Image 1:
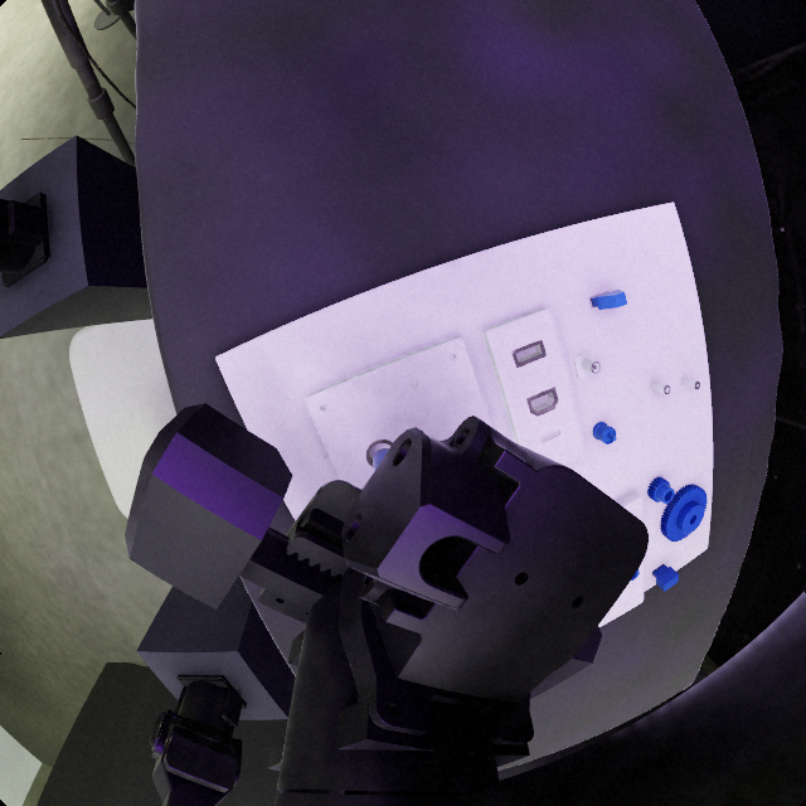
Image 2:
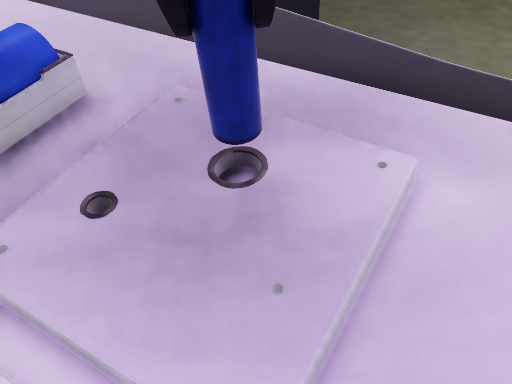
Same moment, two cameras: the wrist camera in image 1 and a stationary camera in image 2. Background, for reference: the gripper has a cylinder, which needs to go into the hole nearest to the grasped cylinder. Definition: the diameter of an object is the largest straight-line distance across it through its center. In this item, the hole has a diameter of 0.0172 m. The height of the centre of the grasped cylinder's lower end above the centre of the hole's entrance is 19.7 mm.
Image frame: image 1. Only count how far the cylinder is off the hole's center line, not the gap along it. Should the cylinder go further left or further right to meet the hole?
left
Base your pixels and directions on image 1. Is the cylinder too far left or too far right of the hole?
right
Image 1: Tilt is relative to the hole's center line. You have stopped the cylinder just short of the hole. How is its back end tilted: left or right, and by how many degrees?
Right, 3°
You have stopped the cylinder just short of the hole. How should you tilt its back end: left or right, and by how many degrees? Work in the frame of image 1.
Left, 3°
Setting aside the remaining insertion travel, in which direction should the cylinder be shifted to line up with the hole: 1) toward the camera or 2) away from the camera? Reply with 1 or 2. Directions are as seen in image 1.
2
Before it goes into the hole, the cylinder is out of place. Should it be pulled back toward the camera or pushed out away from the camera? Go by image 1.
Pushed out
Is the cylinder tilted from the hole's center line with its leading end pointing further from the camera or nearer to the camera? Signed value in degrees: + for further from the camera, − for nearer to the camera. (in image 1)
3
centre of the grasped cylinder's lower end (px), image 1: (385, 460)
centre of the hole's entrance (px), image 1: (382, 455)
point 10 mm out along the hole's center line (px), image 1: (383, 460)
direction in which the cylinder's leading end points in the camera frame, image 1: [-0.15, -0.19, 0.97]
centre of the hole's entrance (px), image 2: (237, 165)
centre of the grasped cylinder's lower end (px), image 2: (237, 128)
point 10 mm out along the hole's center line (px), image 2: (235, 144)
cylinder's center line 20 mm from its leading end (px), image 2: (230, 76)
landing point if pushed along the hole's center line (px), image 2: (242, 173)
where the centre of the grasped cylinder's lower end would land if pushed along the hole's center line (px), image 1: (383, 449)
